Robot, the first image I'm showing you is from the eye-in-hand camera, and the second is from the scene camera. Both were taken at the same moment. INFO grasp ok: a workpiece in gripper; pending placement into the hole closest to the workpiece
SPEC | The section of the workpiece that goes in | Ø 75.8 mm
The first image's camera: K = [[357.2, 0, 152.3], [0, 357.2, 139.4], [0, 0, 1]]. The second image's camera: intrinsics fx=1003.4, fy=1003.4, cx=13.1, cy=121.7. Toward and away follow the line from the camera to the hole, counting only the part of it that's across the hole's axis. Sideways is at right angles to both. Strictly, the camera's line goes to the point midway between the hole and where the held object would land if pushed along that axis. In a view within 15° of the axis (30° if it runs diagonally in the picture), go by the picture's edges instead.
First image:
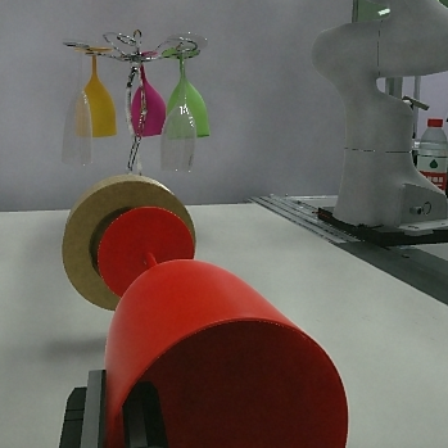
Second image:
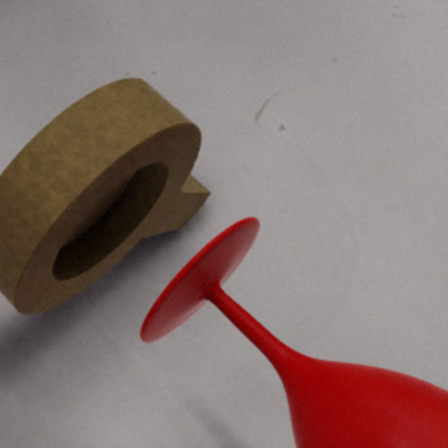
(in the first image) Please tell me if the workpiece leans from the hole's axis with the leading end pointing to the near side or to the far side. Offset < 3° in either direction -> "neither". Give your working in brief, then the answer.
If it were straight, the workpiece would be seen about 24° from end-on
It's seen about 23° from end-on
Its tail end leans 24 - 23 = 1° to the near side, so its leading end points to the far side
So: neither
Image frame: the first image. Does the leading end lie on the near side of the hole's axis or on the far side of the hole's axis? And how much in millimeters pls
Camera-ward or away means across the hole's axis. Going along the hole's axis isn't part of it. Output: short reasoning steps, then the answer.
The first image: leading end at [146, 254], hole at [131, 247]
The second image: leading end at [198, 278], hole at [111, 222]
Let g be the gap along the axis, d the offset away from the first image's camera, and s the offset to the right in the first image
s ≈ 10.0 mm
In the first image it looks 9.2 mm out along the axis: 0.38 g + 0.93 d - 0.04 s = 9.2
In the second image it looks 45.5 mm out along the axis: 0.96 g + 0.29 d - 0.02 s = 45.5
Solving: g = 50.8 mm, d = -10.4 mm
So: Near side, 10.4 mm
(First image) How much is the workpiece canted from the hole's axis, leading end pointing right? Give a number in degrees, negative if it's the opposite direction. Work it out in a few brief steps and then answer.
Leading end at [146, 254]
50 mm back along its center line: [160, 283]
If it were straight, that would be at [159, 284]
The difference has a component of 1.0 px right
At about 1.57 px/mm, that's 1.0 / 1.57 = 0.6 mm
Its tail end leans asin(0.6 / 50) = 1° that way, so its leading end points left
So: -1
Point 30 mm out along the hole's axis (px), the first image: [135, 260]
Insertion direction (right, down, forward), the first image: [-0.18, -0.07, 0.98]
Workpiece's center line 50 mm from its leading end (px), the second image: [283, 358]
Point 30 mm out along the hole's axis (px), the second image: [155, 265]
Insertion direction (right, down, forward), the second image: [-0.65, -0.63, 0.42]
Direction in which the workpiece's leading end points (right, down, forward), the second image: [-0.65, -0.62, 0.44]
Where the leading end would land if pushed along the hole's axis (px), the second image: [120, 203]
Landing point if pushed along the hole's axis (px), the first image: [137, 233]
